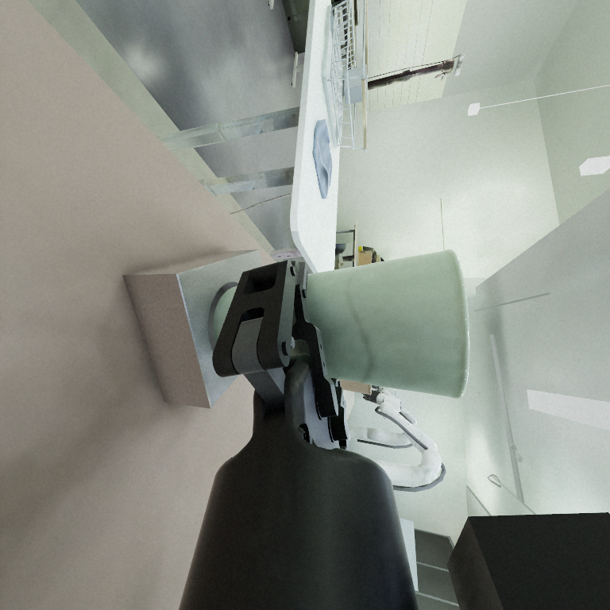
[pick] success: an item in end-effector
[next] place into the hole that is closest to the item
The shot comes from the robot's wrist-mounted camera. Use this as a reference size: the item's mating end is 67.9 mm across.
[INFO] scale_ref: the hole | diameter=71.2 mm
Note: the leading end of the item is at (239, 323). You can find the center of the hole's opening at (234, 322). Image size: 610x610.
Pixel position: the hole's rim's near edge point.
(208, 321)

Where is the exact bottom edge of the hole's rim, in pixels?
(232, 364)

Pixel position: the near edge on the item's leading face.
(212, 323)

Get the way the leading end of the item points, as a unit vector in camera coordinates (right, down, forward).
[-0.92, 0.04, 0.39]

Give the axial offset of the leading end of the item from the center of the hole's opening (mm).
5.1 mm

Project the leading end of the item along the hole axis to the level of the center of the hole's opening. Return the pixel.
(234, 323)

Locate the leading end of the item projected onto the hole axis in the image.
(239, 322)

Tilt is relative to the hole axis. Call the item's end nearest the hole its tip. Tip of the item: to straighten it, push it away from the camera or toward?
Toward

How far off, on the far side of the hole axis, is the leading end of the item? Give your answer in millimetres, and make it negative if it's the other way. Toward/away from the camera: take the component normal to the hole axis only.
+0.1

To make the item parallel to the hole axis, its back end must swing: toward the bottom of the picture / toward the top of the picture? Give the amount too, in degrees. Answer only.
Down, 2°
